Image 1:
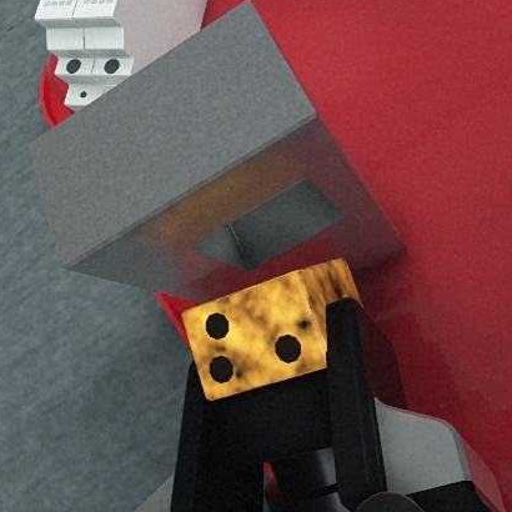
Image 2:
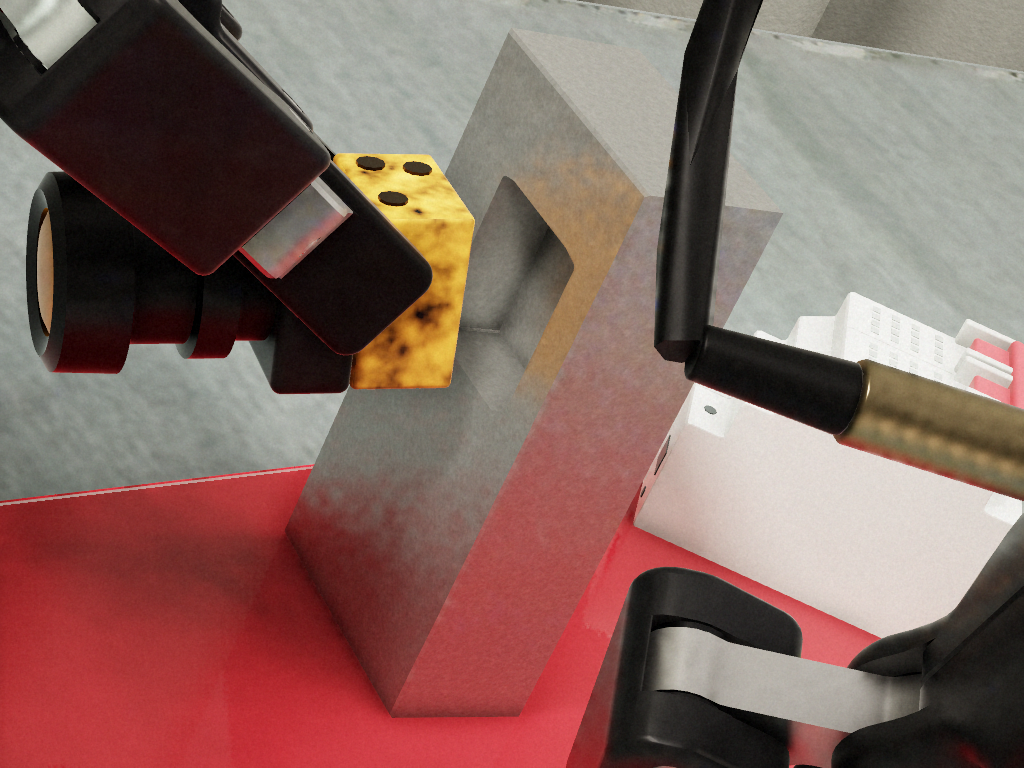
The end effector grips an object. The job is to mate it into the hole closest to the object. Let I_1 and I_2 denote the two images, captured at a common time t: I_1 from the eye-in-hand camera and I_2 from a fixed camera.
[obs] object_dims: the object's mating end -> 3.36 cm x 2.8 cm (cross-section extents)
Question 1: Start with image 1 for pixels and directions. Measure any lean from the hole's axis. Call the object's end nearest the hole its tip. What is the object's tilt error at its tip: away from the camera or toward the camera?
The tip is off by 14.8° toward the camera.
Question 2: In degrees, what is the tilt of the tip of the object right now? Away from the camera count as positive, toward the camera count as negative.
-14.8°
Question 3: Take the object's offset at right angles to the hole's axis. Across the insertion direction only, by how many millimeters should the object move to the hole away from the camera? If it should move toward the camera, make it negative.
-1.3 mm
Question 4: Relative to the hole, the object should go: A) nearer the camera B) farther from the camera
A
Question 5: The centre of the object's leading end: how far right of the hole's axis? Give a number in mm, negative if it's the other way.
-6.1
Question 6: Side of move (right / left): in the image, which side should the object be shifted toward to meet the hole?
Right
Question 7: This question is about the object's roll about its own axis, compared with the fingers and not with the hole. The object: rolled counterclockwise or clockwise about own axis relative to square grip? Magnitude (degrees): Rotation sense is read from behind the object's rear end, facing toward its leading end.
Clockwise, 0.3°
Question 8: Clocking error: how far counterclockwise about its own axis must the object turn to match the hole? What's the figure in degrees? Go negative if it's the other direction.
-8.8
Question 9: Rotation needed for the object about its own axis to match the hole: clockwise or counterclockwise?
Clockwise
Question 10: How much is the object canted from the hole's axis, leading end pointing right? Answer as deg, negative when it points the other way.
+6.4
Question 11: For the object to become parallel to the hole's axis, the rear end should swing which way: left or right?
Right
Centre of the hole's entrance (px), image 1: (273, 230)
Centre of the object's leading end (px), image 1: (268, 282)
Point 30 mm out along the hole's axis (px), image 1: (334, 355)
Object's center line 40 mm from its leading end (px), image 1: (331, 470)
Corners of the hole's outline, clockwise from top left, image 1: (187, 246), (306, 175), (345, 217), (248, 272)
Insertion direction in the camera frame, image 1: [-0.40, -0.79, 0.47]
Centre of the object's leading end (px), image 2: (441, 270)
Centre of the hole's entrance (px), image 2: (502, 295)
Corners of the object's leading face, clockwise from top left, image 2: (431, 152), (477, 218), (451, 390), (408, 318)
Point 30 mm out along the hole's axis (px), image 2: (358, 281)
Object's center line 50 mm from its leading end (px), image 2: (161, 270)
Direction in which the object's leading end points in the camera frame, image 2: [0.94, -0.02, 0.33]
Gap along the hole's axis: 9.9 mm
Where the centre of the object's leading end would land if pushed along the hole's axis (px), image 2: (488, 275)
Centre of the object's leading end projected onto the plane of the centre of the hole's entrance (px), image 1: (250, 243)
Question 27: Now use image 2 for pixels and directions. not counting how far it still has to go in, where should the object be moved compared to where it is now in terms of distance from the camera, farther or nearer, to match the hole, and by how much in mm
nearer, 5.3 mm
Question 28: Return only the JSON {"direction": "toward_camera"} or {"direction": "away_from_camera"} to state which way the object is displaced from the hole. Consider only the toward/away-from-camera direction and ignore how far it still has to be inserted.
{"direction": "away_from_camera"}
